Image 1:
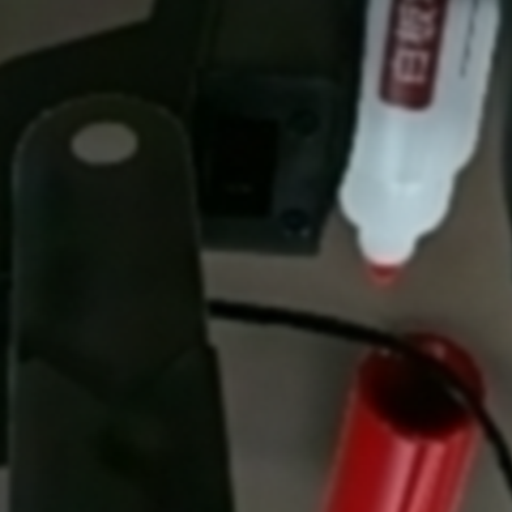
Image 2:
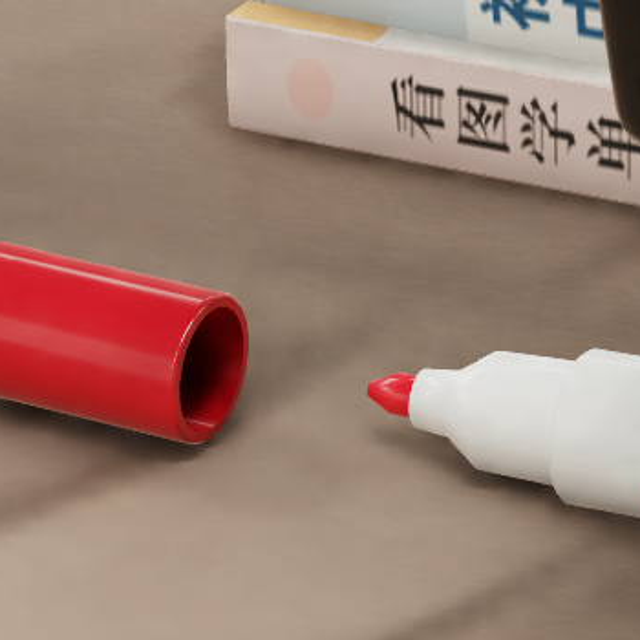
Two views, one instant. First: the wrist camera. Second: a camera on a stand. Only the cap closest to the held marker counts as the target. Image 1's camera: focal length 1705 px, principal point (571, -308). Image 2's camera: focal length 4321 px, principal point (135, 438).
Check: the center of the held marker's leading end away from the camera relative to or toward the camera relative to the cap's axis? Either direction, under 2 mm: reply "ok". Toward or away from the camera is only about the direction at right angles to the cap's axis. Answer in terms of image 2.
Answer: Away
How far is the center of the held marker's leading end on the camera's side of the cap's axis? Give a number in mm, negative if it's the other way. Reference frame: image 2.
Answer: -8.1
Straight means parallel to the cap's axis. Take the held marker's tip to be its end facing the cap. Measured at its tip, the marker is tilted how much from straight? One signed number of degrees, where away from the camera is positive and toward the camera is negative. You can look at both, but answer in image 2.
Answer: -2°
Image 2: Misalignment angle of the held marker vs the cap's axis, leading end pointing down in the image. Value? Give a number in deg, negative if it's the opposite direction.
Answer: 3
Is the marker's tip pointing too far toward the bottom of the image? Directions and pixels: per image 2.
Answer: Yes
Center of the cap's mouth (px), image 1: (422, 384)
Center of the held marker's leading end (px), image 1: (381, 277)
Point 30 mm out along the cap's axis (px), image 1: (468, 212)
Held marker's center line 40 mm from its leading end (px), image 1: (420, 28)
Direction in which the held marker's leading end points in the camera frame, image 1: [-0.16, 0.86, 0.49]
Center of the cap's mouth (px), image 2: (212, 369)
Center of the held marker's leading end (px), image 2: (369, 389)
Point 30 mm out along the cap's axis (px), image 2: (461, 428)
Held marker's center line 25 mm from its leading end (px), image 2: (586, 427)
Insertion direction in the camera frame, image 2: [-0.86, -0.21, 0.47]
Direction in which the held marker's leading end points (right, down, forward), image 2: [-0.89, -0.16, 0.43]
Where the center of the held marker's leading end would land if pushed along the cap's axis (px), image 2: (248, 361)
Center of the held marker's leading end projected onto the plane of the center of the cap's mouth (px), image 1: (361, 360)
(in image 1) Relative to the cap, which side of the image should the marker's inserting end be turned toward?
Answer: Left
